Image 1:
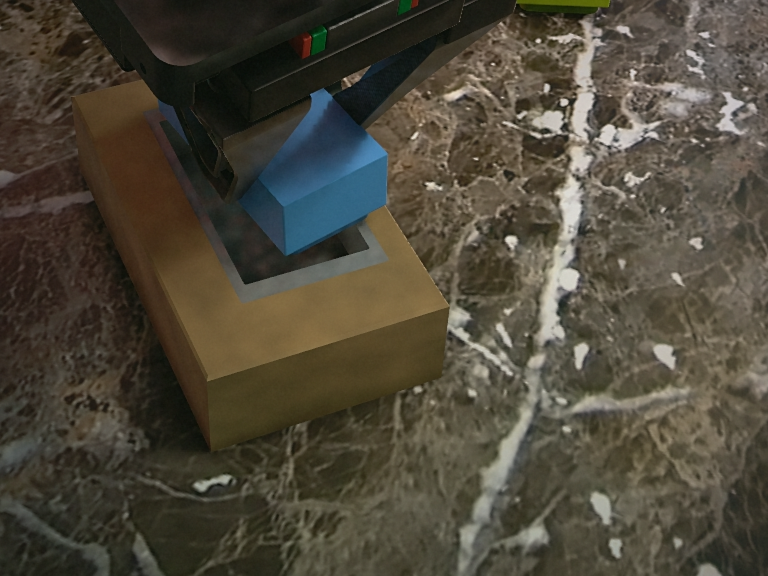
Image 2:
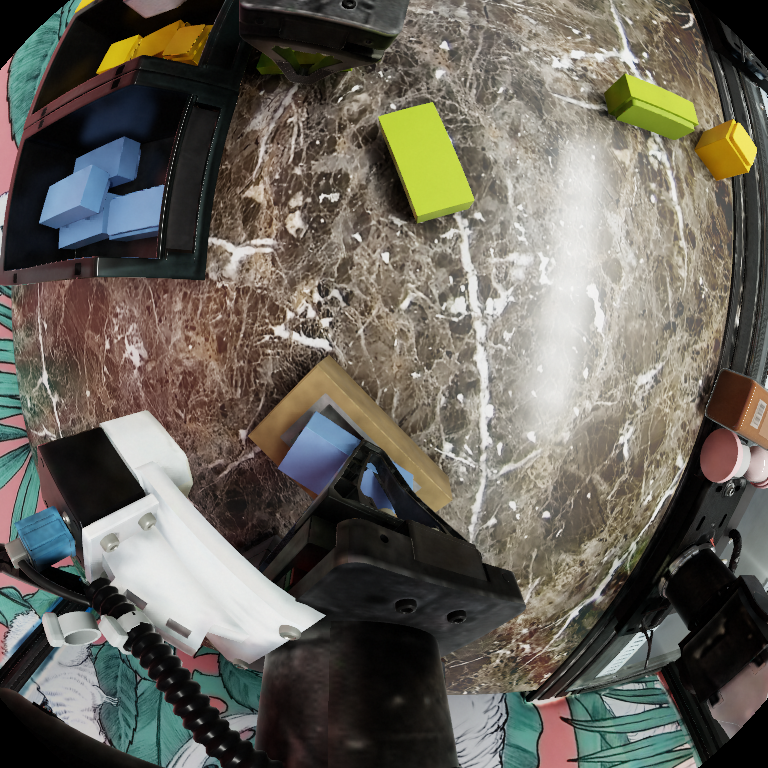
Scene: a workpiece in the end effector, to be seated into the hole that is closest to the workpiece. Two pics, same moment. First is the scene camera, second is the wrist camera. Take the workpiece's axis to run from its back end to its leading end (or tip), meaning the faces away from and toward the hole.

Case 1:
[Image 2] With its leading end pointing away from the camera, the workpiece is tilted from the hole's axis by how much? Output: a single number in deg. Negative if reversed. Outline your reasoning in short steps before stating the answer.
Leading end at (351, 458)
10 mm back along its center line: (348, 468)
If it were straight, that would be at (348, 467)
The difference has a component of 1.1 px further from the camera
At about 1.59 px/mm, that's 1.1 / 1.59 = 0.7 mm
Its back end leans asin(0.7 / 10) = 4° that way, so its leading end points nearer to the camera
=> -4

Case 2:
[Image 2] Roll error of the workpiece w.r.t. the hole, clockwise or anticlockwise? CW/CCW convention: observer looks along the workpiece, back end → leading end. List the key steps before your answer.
Across its leading end, its midline runs from (308, 429) to (393, 485)
Matched to the hole, that would run from (313, 423) to (387, 490)
So it's rolled about 11° anticlockwise
=> Anticlockwise

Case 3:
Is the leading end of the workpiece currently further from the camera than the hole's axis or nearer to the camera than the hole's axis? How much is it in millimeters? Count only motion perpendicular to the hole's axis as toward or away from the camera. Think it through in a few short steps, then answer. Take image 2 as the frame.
Image 2: leading end at (351, 458), hole at (350, 463)
Image 1: leading end at (270, 169), hole at (260, 183)
Let g be the gap along the axis, d the offset away from image 2's camera, and s the offset to the right in image 2
s ≈ -0.2 mm
In image 2 it looks -2.9 mm out along the axis: 0.5 g + 0.87 d = -2.9
In image 1 it looks 3.7 mm out along the axis: 0.73 g - 0.51 d - 0.46 s = 3.7
Solving: g = 1.9 mm, d = -4.4 mm
=> 4.4 mm nearer
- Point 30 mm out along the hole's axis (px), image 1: (259, 96)
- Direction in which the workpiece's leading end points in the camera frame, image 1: [-0.02, 0.63, 0.78]
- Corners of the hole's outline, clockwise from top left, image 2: (289, 441), (329, 403), (411, 484), (369, 515)
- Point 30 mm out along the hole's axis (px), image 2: (340, 492)
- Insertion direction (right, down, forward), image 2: [0.07, -0.26, 0.96]
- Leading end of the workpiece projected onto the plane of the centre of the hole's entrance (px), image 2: (352, 457)
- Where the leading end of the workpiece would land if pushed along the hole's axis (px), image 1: (270, 174)

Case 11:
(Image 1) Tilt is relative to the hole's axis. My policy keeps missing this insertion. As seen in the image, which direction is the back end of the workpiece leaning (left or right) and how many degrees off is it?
Left, 2 degrees
